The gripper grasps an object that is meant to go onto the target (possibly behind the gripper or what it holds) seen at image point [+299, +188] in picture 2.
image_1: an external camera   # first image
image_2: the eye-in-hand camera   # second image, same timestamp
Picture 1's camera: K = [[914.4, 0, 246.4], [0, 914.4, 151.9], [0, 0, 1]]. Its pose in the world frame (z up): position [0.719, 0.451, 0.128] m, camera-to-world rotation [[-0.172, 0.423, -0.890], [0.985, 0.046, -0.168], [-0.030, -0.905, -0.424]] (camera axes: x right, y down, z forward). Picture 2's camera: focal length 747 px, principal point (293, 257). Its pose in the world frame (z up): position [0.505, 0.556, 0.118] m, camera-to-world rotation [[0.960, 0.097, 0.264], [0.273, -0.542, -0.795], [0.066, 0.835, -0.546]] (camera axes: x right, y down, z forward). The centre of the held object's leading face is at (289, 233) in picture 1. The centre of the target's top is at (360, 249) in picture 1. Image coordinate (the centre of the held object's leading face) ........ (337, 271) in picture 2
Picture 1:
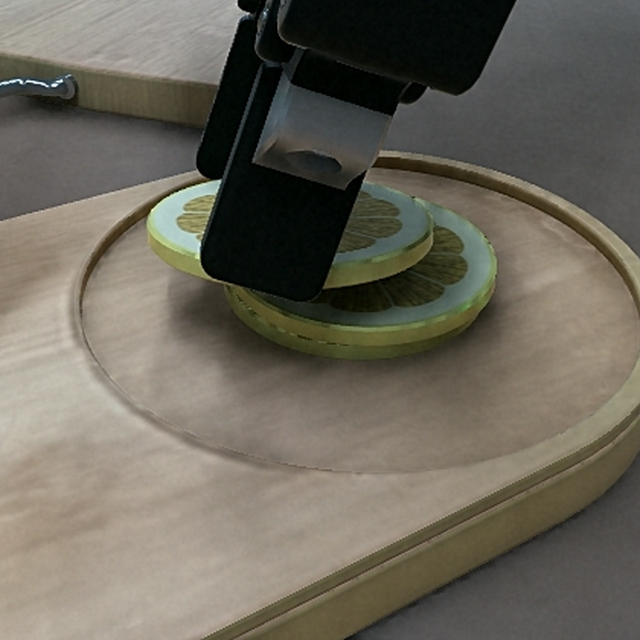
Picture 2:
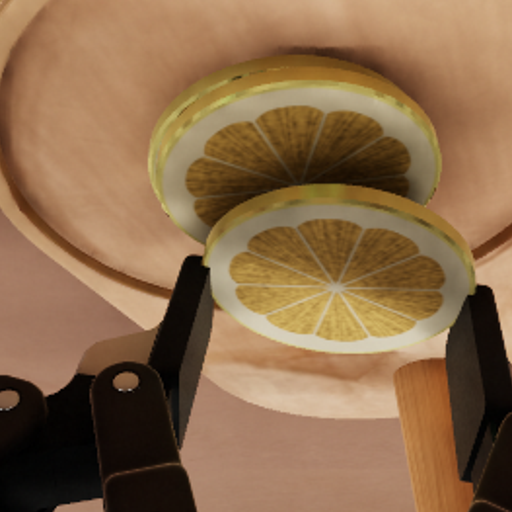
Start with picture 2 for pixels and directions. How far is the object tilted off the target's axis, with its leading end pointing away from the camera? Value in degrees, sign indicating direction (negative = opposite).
3
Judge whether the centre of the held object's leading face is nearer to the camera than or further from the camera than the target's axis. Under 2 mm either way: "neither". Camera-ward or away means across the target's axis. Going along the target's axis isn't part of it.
further
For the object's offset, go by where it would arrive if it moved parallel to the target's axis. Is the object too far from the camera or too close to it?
Too far from the camera, by 17.4 mm.
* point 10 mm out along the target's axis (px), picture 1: (361, 209)
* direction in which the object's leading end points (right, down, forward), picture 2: [0.10, -0.81, 0.58]
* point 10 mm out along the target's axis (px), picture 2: (303, 228)
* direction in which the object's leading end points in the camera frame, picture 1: [0.01, 0.97, 0.26]
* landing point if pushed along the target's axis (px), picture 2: (333, 233)
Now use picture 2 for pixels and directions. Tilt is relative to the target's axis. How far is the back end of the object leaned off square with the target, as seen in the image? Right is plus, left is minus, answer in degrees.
-10°
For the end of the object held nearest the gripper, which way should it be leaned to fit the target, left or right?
right
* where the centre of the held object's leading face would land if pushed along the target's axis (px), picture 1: (289, 274)
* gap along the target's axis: 1.00 cm
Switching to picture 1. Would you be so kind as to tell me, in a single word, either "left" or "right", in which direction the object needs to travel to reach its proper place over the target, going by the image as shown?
right
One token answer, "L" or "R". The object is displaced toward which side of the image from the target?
L
